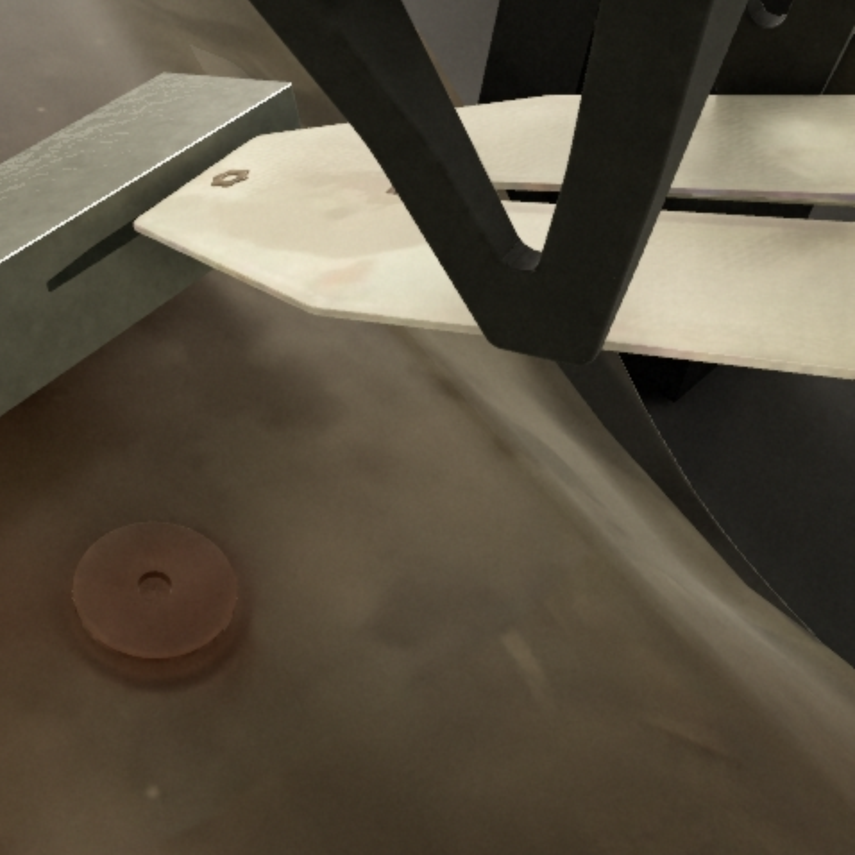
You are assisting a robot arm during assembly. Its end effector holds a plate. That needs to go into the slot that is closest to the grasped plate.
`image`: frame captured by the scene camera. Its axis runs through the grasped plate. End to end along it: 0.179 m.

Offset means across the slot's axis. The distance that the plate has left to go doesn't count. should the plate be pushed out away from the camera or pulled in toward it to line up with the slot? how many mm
pulled in toward the camera, 1.4 mm
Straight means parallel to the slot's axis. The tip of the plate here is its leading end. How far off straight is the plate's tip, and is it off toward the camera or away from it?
4°, toward the camera
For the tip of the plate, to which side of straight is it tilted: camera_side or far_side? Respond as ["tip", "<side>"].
["tip", "camera_side"]
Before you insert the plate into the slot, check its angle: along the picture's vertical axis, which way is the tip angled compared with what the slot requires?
Down
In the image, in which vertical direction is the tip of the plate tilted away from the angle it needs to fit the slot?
Down
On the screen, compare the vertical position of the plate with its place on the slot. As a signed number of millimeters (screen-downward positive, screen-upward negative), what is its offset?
-6.1 mm
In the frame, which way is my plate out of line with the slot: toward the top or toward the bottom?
top
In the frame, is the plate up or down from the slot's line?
It's up from the line in the frame.
